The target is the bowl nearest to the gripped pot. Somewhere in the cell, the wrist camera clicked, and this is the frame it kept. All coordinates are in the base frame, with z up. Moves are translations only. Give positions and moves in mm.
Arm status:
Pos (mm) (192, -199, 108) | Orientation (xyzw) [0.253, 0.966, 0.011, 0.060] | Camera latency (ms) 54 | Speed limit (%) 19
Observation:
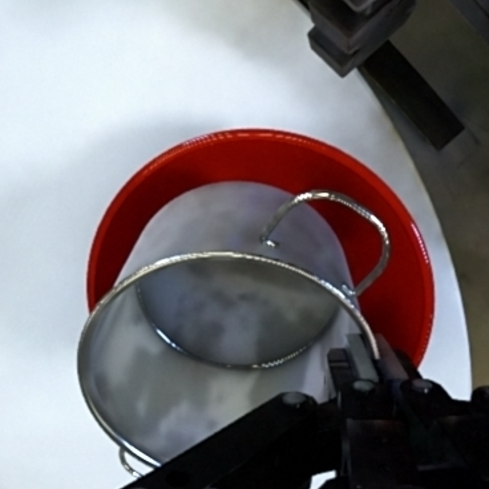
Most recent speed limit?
19%

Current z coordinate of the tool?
108 mm

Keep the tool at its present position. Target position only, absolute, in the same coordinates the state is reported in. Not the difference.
(192, -199, 108)
